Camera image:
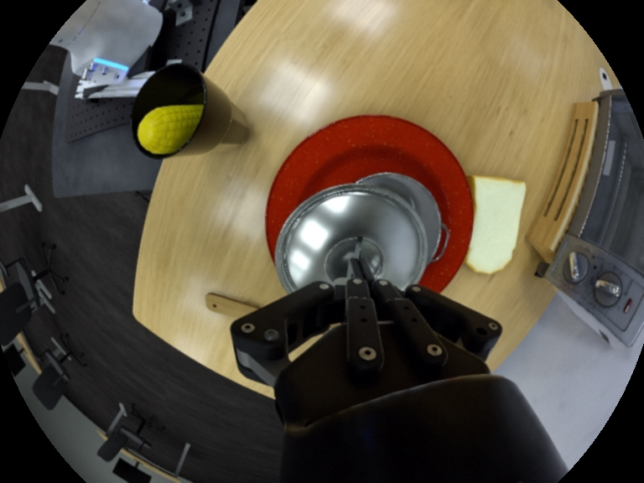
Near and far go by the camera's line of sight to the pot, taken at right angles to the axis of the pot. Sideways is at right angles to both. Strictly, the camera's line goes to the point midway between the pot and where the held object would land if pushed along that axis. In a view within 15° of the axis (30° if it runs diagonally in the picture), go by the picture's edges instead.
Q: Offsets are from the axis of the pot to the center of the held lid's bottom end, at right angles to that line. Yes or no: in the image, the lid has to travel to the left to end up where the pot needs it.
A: No

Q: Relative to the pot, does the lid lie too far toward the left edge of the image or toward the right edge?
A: It lies too far toward the left edge.

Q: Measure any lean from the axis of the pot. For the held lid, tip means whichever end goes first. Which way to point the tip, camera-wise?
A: Away from the camera.
